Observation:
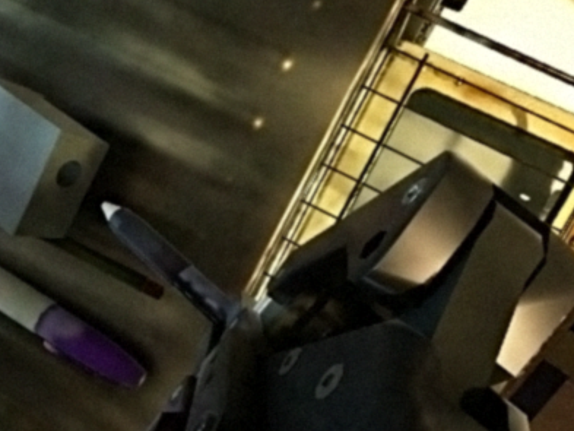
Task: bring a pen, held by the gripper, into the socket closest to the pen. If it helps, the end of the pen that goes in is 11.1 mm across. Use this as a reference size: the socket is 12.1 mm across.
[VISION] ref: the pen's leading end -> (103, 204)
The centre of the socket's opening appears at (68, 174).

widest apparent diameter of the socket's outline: 31 px
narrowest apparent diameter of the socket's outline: 21 px
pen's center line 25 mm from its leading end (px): (147, 244)
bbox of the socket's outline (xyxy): [56, 160, 81, 187]
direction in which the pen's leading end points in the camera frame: [-0.72, -0.61, 0.33]
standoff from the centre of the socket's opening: 0.0201 m
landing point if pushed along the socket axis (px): (70, 178)
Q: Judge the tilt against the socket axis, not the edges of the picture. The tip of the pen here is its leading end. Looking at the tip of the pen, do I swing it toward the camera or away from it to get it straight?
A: Away
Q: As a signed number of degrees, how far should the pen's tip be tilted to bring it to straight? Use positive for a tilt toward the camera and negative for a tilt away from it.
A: -4°
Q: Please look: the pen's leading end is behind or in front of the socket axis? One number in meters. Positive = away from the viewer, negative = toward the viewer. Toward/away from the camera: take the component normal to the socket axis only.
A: 0.0022
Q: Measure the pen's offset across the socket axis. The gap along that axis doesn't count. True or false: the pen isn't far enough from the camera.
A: False
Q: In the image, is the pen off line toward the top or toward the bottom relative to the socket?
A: Toward the bottom
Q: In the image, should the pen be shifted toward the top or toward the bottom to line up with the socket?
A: Toward the top
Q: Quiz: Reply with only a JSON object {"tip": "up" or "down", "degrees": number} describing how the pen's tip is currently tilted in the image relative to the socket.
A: {"tip": "up", "degrees": 4}
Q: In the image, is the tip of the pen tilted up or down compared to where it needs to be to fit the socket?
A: up
